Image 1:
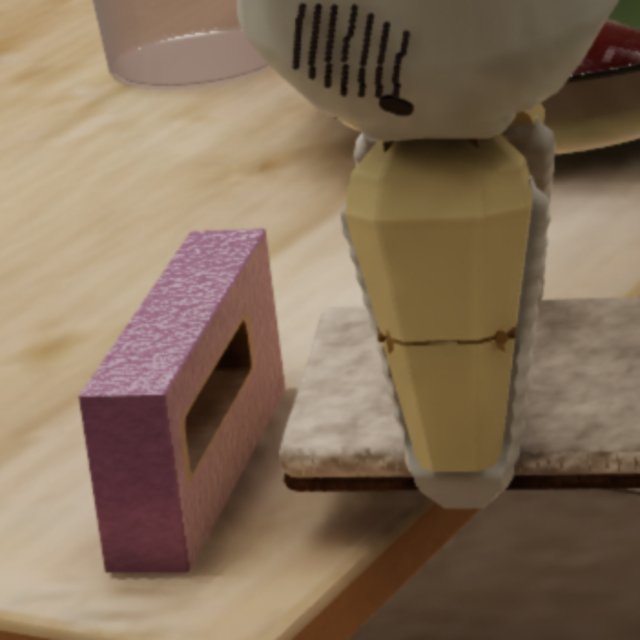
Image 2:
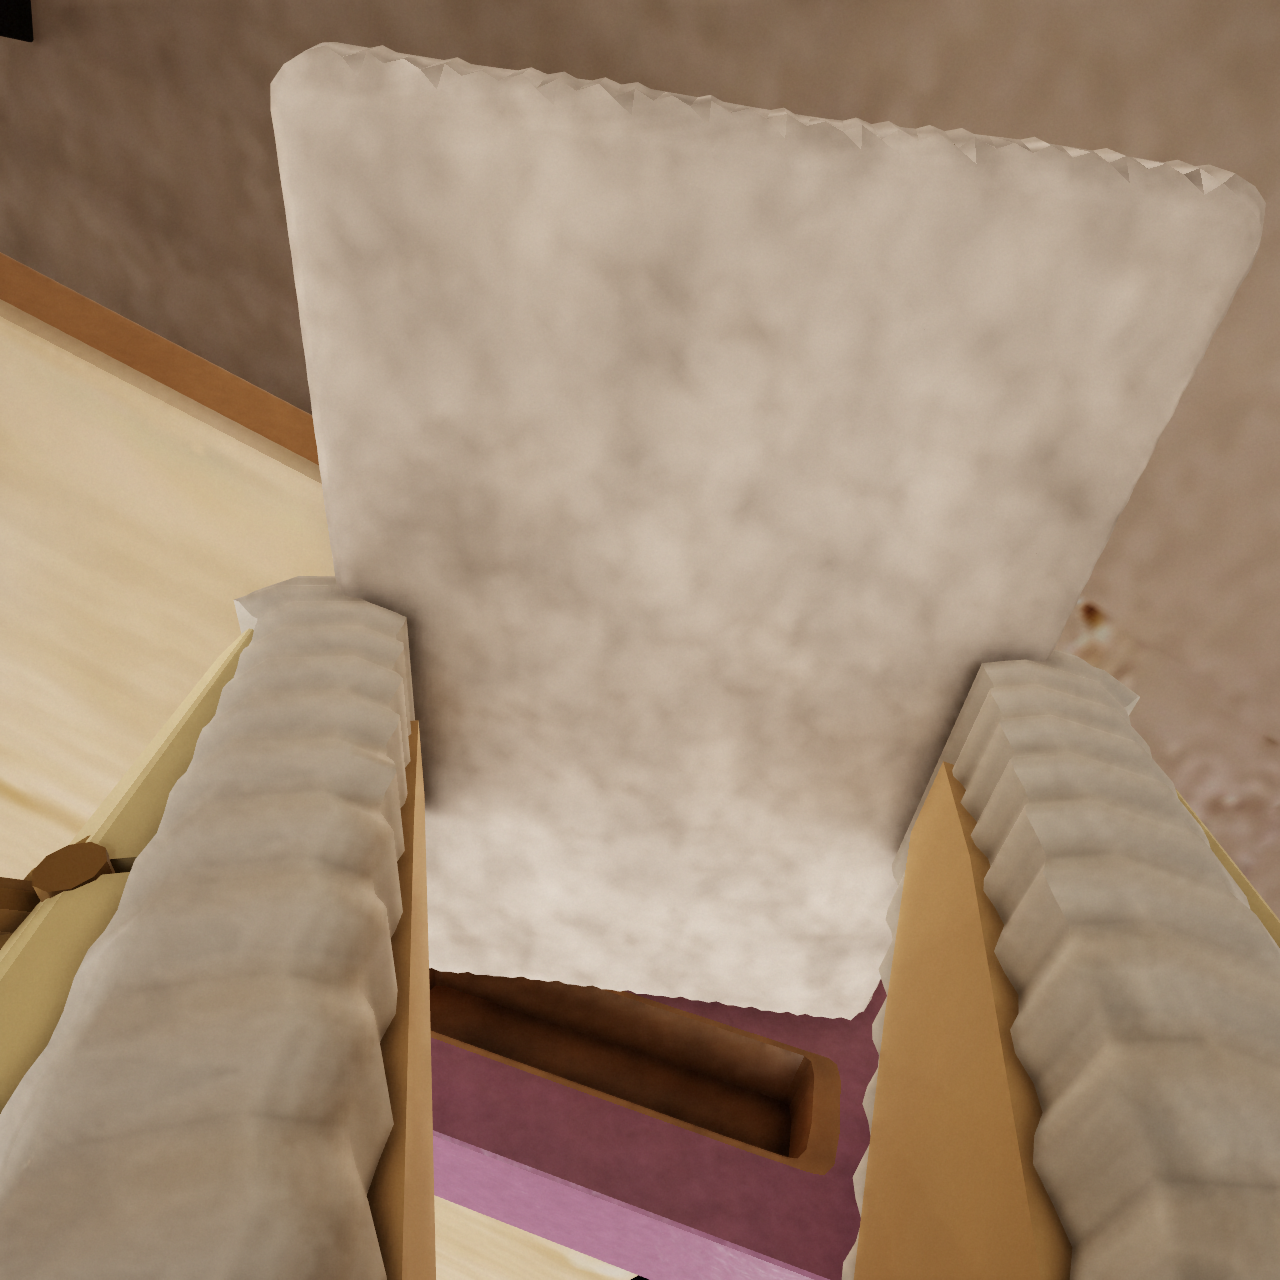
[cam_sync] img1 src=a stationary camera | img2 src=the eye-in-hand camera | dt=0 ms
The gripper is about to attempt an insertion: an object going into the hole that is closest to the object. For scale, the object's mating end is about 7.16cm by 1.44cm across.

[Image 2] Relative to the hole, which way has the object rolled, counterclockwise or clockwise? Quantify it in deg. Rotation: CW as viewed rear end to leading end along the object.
12 deg counterclockwise
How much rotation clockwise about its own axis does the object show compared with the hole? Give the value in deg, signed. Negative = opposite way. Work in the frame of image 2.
-12
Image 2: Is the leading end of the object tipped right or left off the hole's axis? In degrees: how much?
1 deg right
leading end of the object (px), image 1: (299, 396)
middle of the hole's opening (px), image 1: (219, 392)
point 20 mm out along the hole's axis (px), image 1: (288, 391)
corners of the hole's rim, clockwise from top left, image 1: (245, 315), (252, 368), (191, 476), (183, 419)
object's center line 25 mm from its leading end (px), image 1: (388, 394)
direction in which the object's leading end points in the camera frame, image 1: [-0.95, 0.03, 0.30]
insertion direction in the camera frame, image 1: [-0.95, 0.03, 0.31]
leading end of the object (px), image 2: (628, 958)
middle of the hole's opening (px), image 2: (599, 1037)
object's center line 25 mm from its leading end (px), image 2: (647, 848)
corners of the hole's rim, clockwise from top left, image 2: (429, 932), (815, 1059), (809, 1166), (380, 1014)
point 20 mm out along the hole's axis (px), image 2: (610, 970)
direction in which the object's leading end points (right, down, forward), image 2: [-0.11, 0.84, 0.54]
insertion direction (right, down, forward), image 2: [-0.12, 0.83, 0.54]
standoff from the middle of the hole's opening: 23.6 mm
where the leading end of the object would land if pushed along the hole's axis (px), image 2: (613, 1038)
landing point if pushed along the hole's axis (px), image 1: (217, 398)
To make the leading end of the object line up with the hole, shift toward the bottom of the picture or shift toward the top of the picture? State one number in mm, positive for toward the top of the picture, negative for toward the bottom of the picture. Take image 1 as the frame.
1.5
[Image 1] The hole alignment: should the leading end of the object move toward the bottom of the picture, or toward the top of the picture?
up
